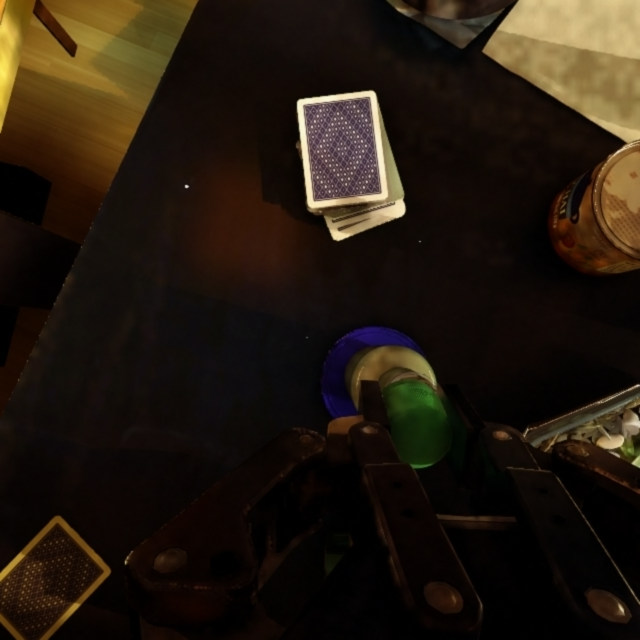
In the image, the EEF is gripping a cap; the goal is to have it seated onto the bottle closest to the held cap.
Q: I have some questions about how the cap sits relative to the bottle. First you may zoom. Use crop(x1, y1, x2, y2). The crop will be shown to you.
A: crop(320, 330, 470, 480)
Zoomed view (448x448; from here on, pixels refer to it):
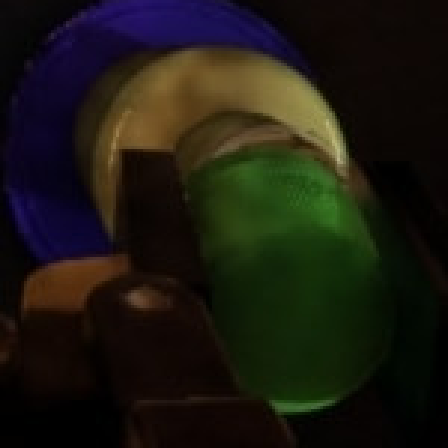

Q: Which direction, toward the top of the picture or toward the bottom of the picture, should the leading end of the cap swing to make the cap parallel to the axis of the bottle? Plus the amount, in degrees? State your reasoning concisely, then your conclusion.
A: Leading end at x=258, y=232
20 mm back along its center line: x=287, y=321
If it were straight, that would be at x=292, y=258
The difference has a component of 65.4 px toward the bottom of the picture
At about 8.85 px/mm, that's 65.4 / 8.85 = 7.4 mm
Its tail end leans asin(7.4 / 20) = 22° that way, so its leading end points toward the top of the picture
Final answer: down, 22°

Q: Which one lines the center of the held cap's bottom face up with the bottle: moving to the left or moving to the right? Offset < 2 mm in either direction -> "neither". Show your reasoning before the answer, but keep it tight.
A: Leading end at x=258, y=232, bottle at x=299, y=220
Gap along the axis ≈ 7.2 mm
Pushed straight on, it lands at x=248, y=225
Its miss has a component of 51.6 px to the left
Scale that way ≈ 7.39 px/mm
Offset = 51.6 / 7.39 = 7.0 mm
Final answer: right

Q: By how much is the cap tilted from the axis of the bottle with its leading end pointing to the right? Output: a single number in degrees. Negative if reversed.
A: 1

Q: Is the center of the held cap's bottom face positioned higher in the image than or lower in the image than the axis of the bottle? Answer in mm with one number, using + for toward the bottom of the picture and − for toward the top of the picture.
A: 0.6

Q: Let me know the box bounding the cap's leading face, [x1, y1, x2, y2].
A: [162, 145, 354, 315]

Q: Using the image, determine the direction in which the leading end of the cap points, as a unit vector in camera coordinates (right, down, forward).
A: [0.03, -0.31, 0.95]
